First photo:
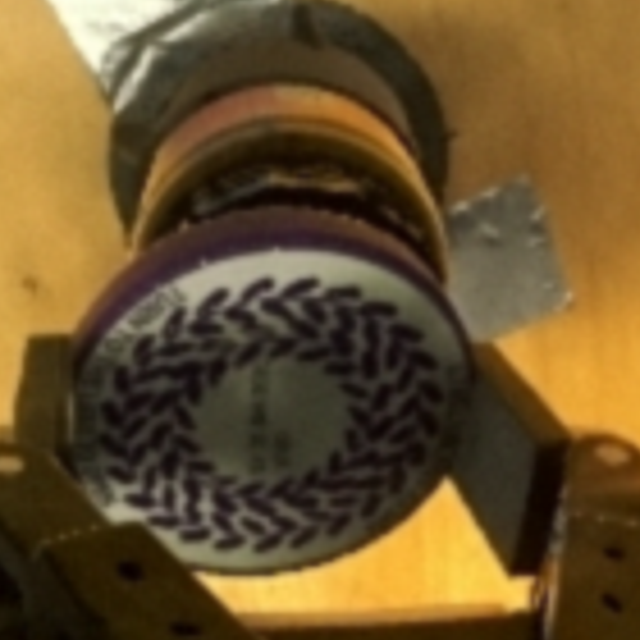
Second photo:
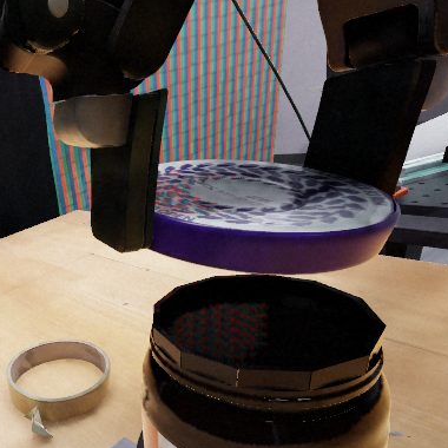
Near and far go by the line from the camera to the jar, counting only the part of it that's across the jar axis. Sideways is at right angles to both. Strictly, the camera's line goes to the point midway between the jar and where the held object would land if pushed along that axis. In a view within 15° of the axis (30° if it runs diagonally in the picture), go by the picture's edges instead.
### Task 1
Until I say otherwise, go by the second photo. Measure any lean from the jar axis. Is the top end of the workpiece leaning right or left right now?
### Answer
Right

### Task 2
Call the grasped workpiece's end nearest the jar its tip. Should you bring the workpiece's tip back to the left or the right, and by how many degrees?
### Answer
The right, 12°

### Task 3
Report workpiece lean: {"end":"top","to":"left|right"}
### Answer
{"end":"top","to":"right"}

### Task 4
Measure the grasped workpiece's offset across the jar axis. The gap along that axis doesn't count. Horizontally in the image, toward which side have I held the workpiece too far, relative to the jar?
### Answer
The left.

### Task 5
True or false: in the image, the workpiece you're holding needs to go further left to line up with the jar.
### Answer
False

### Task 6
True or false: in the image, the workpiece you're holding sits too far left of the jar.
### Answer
True
